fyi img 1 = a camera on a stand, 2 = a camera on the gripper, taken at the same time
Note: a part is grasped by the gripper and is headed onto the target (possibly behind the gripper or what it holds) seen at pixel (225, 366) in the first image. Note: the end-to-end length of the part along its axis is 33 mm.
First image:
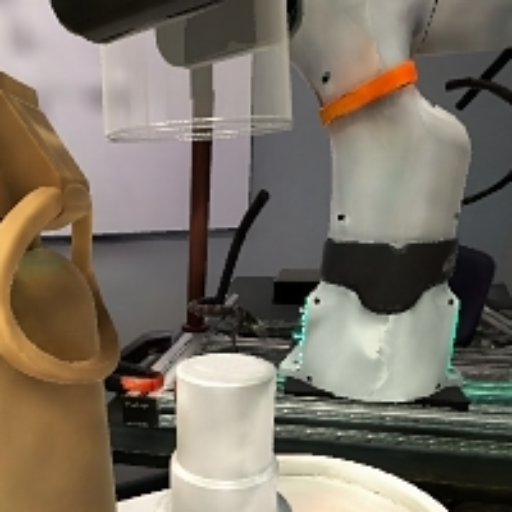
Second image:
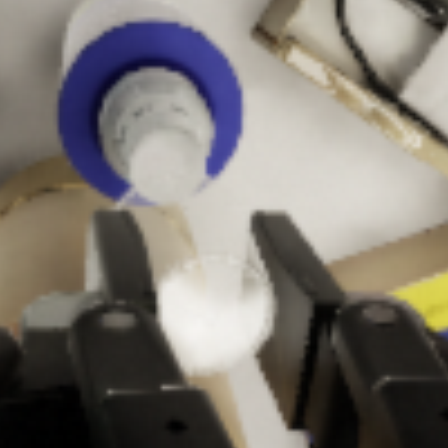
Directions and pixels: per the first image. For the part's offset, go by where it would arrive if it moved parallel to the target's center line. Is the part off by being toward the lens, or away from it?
Away from the lens, 3 mm.
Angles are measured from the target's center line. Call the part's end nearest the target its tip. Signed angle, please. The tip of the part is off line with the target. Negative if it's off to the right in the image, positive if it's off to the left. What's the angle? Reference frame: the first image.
-2°
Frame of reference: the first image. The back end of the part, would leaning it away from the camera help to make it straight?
Yes
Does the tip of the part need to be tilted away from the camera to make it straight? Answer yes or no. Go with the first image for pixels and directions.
no
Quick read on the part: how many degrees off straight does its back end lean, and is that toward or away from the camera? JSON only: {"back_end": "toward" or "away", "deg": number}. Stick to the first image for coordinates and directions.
{"back_end": "toward", "deg": 4}
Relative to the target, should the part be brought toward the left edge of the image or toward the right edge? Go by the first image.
It should be brought toward the right edge.
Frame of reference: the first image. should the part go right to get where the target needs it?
yes
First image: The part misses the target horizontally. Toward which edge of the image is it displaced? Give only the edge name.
left
